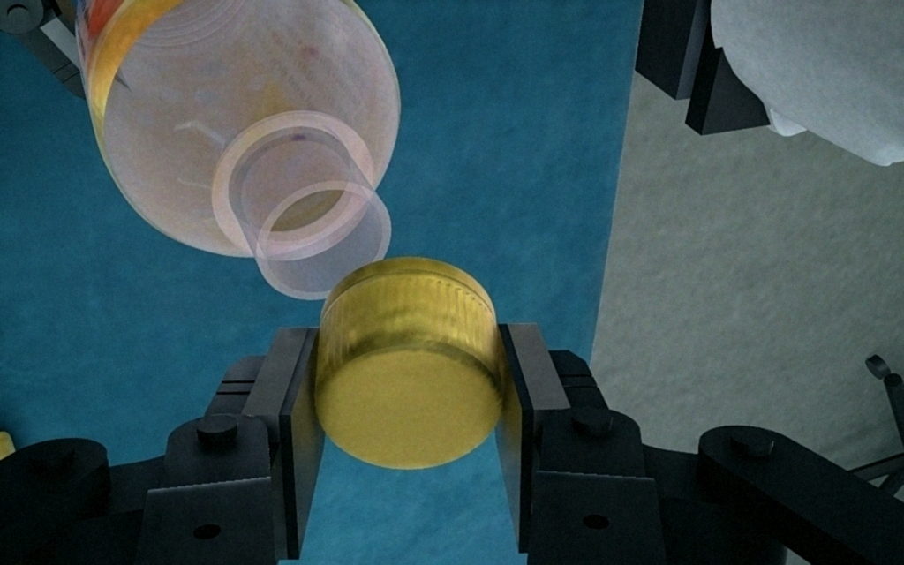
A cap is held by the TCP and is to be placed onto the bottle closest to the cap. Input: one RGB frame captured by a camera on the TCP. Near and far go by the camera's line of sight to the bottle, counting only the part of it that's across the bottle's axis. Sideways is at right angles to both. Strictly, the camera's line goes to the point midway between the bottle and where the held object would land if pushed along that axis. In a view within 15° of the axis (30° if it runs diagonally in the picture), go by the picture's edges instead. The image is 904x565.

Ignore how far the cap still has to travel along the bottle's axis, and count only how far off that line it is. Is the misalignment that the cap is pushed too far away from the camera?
Yes
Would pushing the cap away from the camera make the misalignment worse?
Yes
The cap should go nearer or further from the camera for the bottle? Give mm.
Nearer, 11.0 mm.
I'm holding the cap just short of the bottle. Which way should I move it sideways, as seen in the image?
Left.
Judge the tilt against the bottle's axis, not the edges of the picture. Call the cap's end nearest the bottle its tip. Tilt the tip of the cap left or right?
Left
